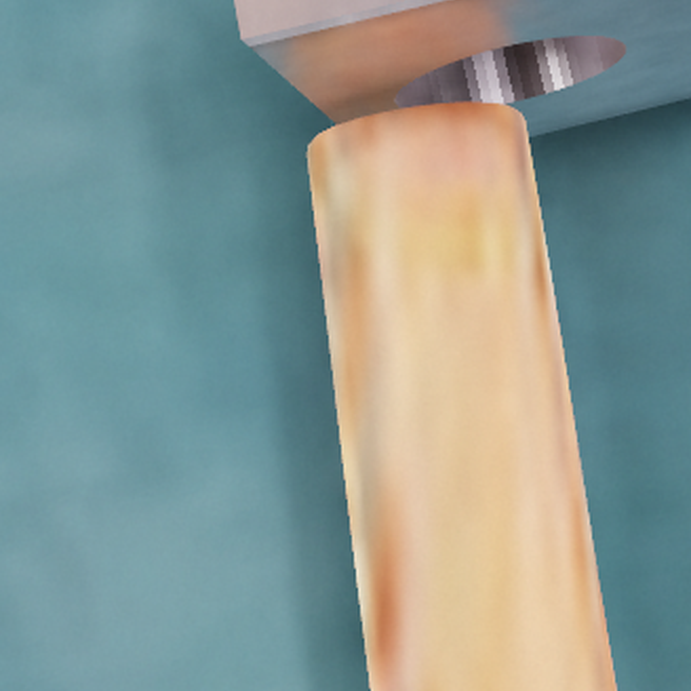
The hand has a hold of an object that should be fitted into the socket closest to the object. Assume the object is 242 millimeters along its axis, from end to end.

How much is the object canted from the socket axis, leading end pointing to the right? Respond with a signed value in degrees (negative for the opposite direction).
4
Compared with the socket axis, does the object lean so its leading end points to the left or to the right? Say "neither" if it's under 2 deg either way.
right
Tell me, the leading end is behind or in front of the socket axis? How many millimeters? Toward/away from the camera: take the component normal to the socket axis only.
behind, 4.5 mm
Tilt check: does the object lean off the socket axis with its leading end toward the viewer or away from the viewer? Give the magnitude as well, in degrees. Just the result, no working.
toward, 1 deg
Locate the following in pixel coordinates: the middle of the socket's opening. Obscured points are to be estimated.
(512, 76)
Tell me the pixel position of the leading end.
(415, 125)
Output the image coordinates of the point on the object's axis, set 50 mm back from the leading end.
(479, 564)
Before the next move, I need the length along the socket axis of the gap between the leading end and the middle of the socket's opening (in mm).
2.2 mm
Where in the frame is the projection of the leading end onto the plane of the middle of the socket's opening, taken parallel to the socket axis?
(412, 108)
